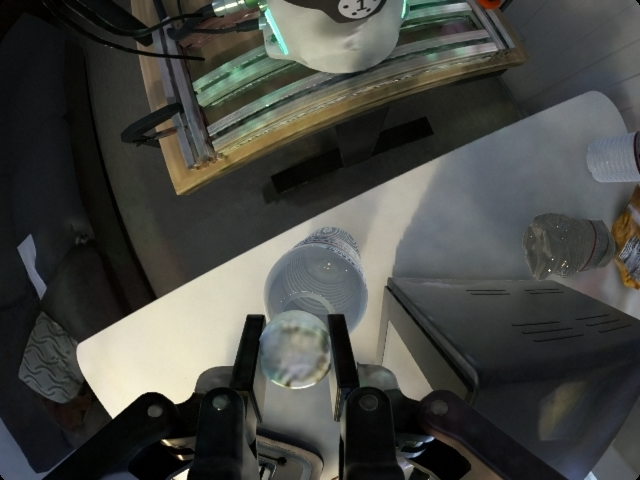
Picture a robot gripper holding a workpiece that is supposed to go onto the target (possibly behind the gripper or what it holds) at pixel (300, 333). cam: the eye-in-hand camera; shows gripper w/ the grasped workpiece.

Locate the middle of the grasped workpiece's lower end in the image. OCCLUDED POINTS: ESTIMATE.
(295,343)

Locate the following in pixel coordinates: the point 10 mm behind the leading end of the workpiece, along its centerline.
(295,352)

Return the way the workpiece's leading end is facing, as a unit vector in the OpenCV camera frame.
[-0.07, 0.02, 1.00]

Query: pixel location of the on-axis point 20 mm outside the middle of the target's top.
(291,356)

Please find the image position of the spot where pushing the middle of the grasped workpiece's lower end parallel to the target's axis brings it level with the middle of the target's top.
(301,328)

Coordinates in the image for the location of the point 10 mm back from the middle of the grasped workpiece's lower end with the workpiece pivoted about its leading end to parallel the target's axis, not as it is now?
(290,356)

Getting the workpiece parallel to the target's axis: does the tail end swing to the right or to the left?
Left

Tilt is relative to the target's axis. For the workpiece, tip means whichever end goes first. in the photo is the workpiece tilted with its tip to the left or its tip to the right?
left

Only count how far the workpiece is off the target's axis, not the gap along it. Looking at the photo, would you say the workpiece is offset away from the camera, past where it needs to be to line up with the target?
No

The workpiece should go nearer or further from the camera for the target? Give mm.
Further, 2.3 mm.

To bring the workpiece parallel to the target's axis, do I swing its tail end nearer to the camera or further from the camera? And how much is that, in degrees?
Further, 11°
